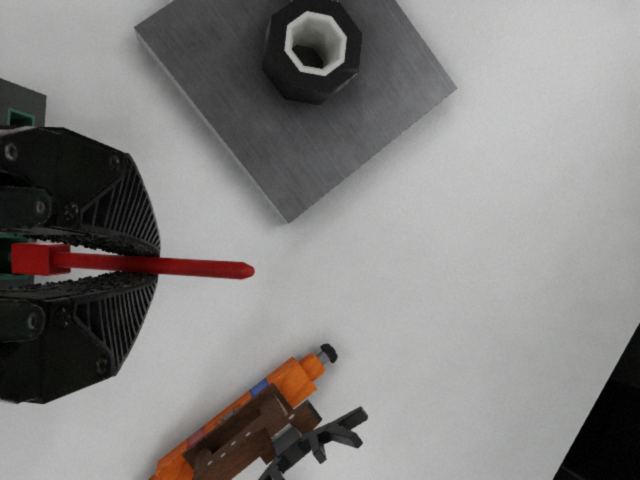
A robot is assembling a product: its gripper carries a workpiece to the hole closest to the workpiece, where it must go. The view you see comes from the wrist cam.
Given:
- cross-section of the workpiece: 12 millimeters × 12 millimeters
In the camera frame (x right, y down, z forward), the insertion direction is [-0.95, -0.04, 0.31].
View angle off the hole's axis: 43 degrees
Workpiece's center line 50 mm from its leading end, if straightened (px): x=112, y=263

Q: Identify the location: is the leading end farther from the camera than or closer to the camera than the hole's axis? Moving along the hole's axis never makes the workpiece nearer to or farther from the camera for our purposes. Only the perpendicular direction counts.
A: Closer

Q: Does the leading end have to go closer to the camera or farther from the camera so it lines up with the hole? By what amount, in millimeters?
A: Farther, 4.7 mm
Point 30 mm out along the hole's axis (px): x=69, y=260
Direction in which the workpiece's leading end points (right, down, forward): [-0.93, -0.03, 0.38]
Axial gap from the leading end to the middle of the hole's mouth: 4.6 mm
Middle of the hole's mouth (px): x=12, y=256

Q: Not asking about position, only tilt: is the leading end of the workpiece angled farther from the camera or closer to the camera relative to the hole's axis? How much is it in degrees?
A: Farther, 4 degrees

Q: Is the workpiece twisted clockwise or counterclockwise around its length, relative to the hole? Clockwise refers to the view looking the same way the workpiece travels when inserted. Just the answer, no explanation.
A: Counterclockwise
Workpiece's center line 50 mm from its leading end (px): x=105, y=262
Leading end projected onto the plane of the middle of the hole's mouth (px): x=2, y=255
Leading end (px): x=11, y=256
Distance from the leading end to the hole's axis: 4.7 mm
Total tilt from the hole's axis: 4 degrees
